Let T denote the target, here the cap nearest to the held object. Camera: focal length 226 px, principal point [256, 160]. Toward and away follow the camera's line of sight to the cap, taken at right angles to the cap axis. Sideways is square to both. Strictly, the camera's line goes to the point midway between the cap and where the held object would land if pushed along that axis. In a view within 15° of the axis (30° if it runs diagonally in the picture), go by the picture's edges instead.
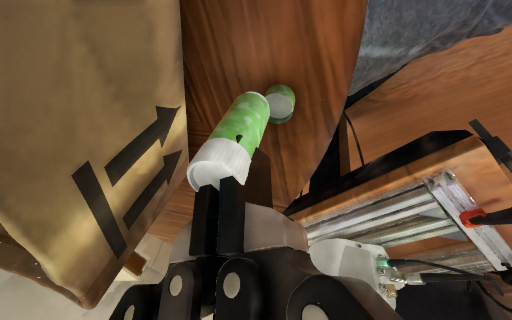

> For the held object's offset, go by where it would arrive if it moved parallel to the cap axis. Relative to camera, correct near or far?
Far
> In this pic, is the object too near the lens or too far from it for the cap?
Too near
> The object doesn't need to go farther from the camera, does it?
Yes, it does.
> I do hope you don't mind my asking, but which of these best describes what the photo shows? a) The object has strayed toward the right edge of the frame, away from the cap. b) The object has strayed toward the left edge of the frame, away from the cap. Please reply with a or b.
b
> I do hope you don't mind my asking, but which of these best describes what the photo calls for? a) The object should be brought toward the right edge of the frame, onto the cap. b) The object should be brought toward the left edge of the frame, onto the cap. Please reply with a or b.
a
